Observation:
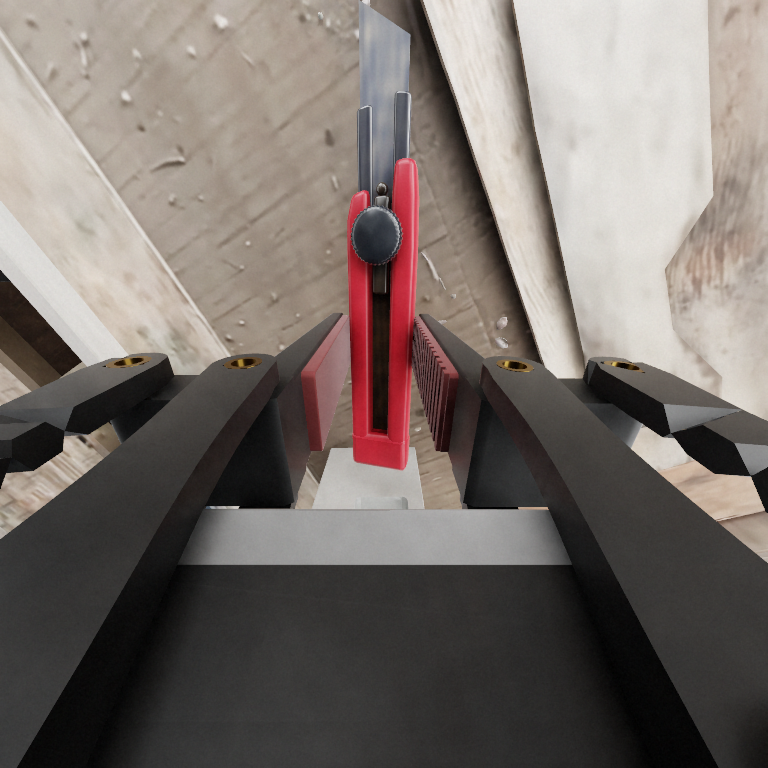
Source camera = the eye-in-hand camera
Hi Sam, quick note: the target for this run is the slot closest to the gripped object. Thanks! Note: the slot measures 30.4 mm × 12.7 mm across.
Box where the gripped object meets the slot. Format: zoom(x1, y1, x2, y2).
zoom(220, 250, 550, 580)
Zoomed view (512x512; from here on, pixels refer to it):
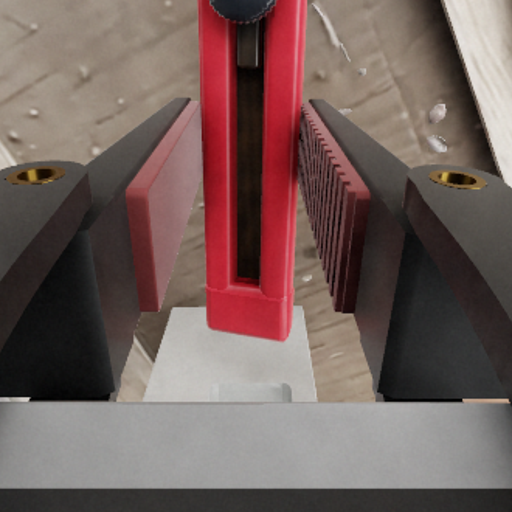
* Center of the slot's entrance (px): (249, 396)
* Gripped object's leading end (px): (249, 329)
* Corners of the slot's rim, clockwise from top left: (209, 383), (290, 382), (293, 410), (206, 410)
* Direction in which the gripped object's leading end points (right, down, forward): [-0.01, 0.94, 0.34]
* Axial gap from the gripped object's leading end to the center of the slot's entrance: 25.6 mm
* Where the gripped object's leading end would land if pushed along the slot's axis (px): (250, 386)
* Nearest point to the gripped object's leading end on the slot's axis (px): (248, 338)
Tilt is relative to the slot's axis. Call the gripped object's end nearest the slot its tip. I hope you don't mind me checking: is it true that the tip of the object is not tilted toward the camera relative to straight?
No
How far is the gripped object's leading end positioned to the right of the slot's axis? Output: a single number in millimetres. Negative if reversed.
0.4
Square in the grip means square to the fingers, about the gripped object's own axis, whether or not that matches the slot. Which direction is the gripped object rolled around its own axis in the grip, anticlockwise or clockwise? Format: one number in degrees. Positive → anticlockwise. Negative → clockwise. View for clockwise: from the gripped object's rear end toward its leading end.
-16
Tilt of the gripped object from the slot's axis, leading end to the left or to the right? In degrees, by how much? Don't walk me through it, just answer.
2° left
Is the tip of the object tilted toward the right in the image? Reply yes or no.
no
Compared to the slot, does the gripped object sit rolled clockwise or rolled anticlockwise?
Clockwise
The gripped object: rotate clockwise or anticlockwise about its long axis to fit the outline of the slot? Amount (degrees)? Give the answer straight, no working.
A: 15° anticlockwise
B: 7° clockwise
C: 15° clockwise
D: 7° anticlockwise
A
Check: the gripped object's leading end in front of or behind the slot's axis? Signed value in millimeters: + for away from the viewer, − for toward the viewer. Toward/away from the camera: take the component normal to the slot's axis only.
4.8
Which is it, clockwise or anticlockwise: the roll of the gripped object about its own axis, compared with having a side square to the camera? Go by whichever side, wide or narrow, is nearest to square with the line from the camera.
Clockwise
